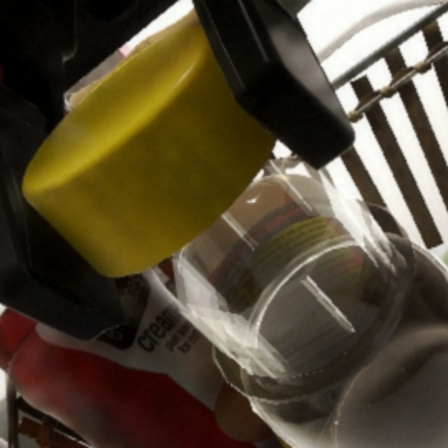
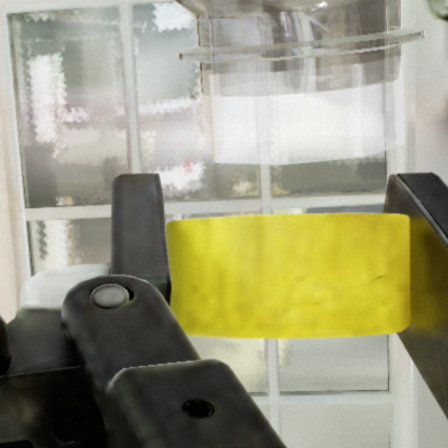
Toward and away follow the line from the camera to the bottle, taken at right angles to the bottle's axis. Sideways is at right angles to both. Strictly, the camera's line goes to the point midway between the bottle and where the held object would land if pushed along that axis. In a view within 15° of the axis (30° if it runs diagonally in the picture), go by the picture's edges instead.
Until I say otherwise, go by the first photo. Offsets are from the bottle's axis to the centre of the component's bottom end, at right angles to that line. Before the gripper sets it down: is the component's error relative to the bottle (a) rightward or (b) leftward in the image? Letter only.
b
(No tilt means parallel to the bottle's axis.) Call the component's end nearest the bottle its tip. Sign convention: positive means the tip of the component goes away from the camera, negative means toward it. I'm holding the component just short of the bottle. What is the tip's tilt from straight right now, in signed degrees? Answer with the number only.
-14
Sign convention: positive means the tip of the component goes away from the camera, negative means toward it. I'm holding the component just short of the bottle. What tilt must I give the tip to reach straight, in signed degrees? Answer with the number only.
14
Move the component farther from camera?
No
